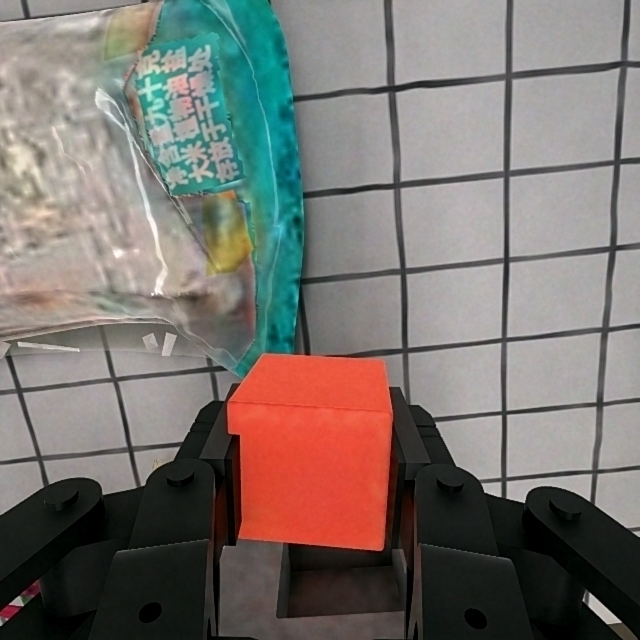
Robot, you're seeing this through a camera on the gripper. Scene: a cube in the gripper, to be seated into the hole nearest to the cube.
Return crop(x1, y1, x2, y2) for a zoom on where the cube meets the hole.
crop(30, 280, 390, 640)
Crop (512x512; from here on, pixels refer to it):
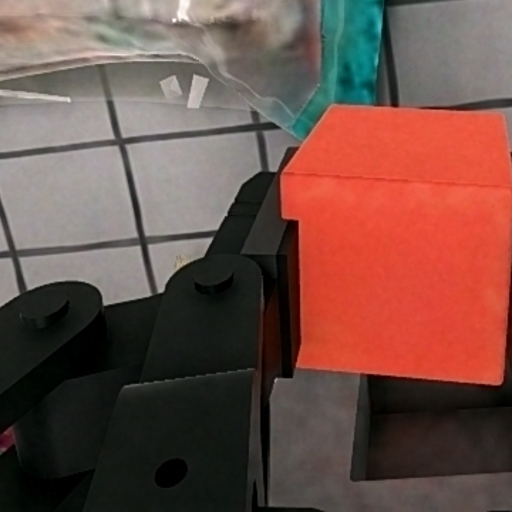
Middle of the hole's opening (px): x=442, y=399
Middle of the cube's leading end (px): x=403, y=310
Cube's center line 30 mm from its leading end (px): x=407, y=163
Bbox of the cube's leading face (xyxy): [284, 254, 503, 388]
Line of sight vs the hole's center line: 46.1°
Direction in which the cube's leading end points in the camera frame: [-0.02, 0.97, 0.23]
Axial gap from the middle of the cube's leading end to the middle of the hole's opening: 31.1 mm
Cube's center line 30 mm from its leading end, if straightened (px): x=391, y=165
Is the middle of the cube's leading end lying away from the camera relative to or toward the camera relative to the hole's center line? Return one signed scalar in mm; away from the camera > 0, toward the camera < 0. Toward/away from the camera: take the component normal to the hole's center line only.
-10.3
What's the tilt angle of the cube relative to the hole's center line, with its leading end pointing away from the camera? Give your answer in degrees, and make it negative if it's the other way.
-0.9
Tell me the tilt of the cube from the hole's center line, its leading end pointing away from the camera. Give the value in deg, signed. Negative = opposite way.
-0.9
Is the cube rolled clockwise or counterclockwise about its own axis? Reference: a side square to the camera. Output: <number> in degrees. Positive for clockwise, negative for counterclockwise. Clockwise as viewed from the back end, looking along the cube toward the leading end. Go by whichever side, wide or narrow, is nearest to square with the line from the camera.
5.4
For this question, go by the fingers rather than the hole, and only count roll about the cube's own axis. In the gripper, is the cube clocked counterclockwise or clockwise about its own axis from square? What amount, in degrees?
Clockwise, 5.5°
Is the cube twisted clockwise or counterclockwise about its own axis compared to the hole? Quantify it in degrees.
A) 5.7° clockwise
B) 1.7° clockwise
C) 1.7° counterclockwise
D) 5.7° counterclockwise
A
